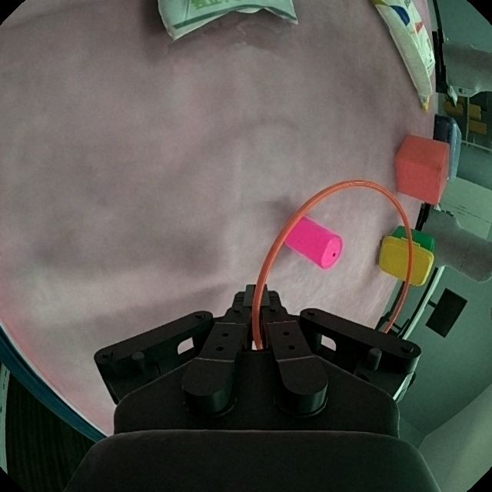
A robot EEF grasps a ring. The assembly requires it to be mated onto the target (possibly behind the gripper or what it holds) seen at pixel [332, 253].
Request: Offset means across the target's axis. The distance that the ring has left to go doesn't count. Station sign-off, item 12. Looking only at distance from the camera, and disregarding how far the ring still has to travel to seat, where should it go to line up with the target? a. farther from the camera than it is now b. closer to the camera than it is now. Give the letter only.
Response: a

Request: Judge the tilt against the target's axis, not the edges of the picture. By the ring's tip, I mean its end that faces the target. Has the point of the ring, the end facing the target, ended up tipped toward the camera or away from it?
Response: Away from it

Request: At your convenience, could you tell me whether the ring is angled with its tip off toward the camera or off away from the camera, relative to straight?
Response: Away

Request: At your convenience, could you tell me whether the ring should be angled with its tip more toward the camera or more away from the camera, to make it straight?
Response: Toward

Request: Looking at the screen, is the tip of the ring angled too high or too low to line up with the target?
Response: Too low

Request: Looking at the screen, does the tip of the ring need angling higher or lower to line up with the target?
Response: Higher

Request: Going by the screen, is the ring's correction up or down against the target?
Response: The correction is up on the screen.
